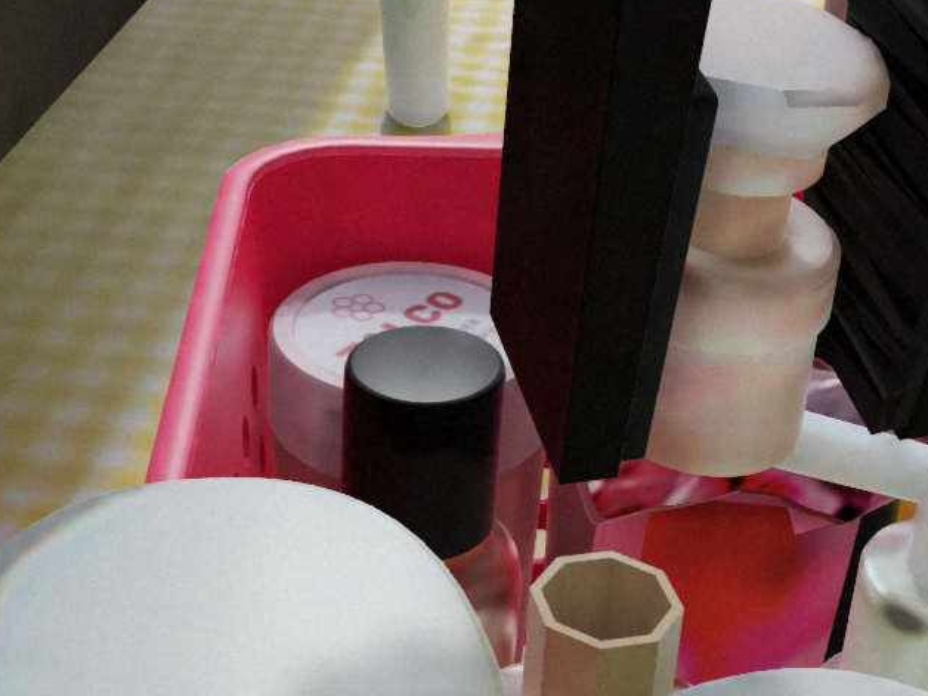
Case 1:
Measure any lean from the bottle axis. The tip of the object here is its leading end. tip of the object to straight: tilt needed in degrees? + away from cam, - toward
-5°

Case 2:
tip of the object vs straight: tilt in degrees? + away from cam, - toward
+5°

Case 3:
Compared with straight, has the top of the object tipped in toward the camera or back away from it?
It has tipped 5 degrees in toward the camera.

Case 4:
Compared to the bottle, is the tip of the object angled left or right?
Left.

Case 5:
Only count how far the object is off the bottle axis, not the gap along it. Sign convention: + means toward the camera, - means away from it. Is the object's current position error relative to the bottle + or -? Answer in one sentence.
The error is +.

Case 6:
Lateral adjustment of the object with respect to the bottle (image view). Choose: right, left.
Left

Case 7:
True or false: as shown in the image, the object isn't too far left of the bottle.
True
